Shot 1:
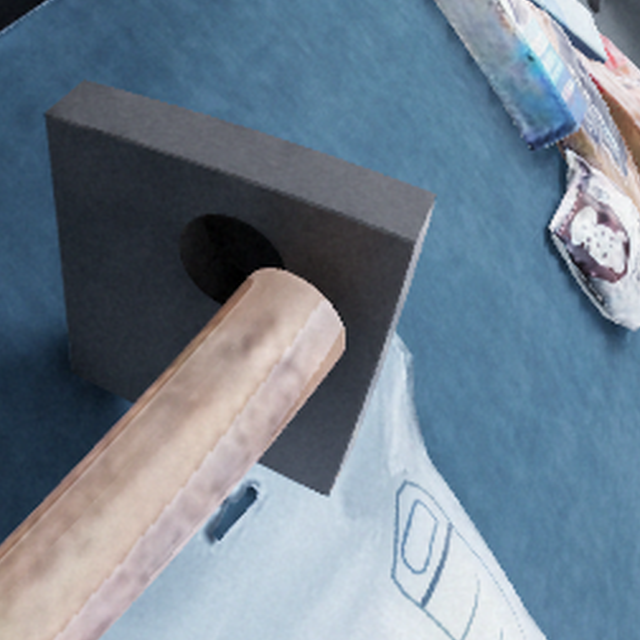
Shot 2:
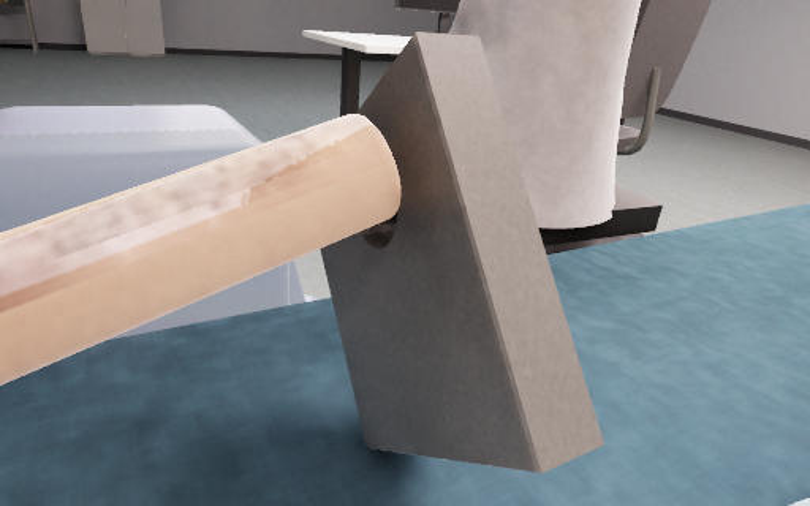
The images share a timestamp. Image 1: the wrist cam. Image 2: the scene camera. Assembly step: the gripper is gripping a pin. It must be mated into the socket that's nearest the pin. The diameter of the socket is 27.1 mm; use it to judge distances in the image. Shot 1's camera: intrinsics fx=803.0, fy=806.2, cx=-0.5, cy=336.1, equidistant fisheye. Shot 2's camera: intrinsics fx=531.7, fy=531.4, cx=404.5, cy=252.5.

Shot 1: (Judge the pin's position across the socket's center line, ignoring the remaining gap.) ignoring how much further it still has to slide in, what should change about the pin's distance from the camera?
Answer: make it farther
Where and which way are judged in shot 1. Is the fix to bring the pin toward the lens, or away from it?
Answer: Away from the lens, 7.9 mm.
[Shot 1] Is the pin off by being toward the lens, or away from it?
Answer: Toward the lens, 7.9 mm.
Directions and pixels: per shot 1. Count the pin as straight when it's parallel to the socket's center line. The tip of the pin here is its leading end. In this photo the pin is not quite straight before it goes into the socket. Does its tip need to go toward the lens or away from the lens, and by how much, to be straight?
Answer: Away from the lens, 15°
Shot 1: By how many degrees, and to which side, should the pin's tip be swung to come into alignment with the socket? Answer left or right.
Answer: 6 degrees, left
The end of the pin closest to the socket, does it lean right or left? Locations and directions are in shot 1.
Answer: It leans right.
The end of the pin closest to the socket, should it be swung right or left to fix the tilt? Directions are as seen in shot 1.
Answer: It should be swung left.
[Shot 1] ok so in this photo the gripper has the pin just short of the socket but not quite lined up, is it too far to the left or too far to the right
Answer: too far to the right
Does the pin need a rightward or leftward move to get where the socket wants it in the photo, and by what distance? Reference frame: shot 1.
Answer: Leftward, 17.7 mm
